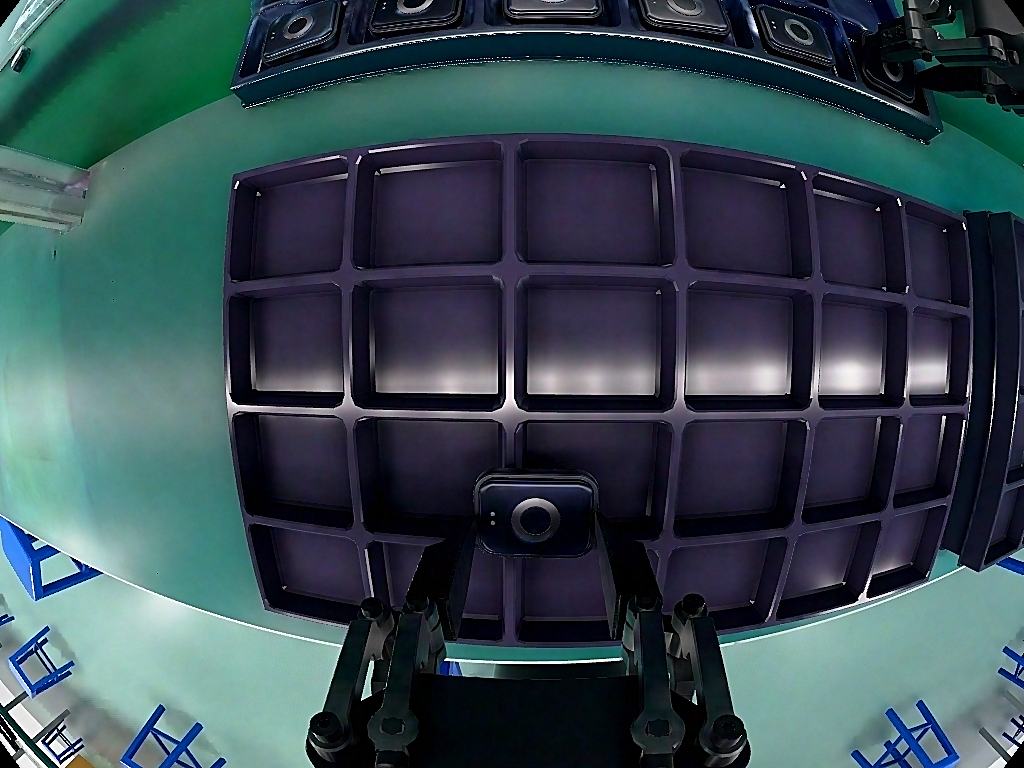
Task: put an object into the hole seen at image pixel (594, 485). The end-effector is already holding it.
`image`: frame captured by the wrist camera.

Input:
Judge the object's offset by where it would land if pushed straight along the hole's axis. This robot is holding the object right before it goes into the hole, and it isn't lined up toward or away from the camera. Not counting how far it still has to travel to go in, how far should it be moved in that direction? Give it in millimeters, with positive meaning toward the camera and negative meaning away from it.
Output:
+6.0 mm
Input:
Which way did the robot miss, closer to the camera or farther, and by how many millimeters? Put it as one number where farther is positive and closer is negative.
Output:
+6.0 mm
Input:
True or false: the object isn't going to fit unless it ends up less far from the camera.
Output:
True
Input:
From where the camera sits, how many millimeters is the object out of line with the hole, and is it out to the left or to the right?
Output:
26.2 mm, to the left
